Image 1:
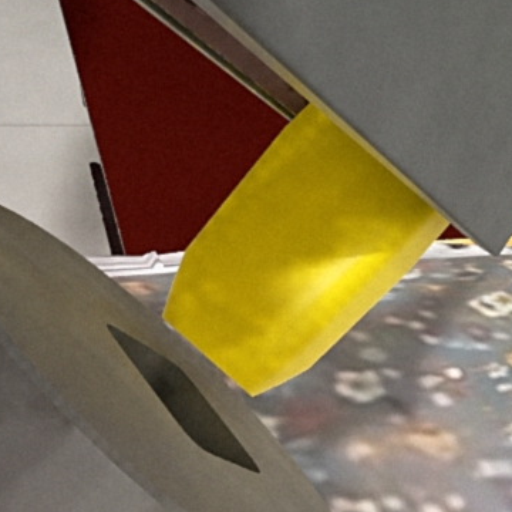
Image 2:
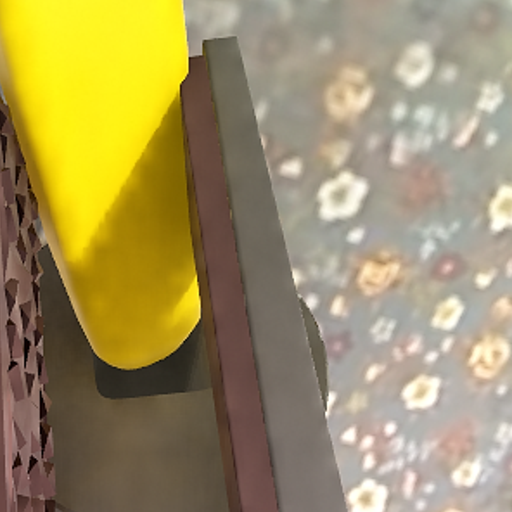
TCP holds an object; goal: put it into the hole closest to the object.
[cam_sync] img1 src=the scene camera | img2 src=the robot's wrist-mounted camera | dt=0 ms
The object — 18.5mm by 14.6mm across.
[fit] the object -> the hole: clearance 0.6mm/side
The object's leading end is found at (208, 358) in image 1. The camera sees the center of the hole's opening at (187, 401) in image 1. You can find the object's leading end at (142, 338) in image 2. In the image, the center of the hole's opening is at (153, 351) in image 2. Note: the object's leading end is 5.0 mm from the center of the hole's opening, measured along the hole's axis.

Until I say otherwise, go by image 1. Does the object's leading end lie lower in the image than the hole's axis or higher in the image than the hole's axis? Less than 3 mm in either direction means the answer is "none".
none
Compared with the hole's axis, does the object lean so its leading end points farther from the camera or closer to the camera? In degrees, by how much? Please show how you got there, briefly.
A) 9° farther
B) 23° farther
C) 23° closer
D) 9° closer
If it were straight, the object would be seen about 81° from end-on
It's seen about 90° from end-on
Its back end leans 90 - 81 = 9° farther from the camera, so its leading end points closer to the camera
Answer: D
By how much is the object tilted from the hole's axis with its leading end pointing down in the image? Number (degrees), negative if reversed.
4
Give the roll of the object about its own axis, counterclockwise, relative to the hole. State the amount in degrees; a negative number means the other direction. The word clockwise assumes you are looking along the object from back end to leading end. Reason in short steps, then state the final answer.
Across its leading end, its midline runs from (162, 318) to (253, 398)
Matched to the hole, that would run from (169, 324) to (248, 393)
So it's rolled about 16° counterclockwise
Answer: 16
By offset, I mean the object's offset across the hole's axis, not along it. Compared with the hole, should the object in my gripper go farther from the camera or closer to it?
It should go closer to the camera.
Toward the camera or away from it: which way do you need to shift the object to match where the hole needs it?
Toward
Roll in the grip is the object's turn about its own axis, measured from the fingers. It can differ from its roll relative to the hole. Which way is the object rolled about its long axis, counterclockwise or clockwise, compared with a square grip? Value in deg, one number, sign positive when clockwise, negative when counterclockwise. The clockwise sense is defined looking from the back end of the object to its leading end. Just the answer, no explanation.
-20
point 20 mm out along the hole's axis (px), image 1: (317, 281)
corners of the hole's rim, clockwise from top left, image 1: (97, 316), (180, 366), (266, 477), (196, 447)
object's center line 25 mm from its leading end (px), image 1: (354, 200)
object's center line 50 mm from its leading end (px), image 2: (90, 61)
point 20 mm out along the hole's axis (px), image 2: (162, 279)
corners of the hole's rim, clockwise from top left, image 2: (88, 316), (203, 306), (221, 388), (97, 401)
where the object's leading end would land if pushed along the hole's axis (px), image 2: (140, 354)
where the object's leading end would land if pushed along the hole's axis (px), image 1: (175, 388)
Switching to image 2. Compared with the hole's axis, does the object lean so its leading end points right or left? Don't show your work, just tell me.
right
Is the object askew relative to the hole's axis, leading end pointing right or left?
right
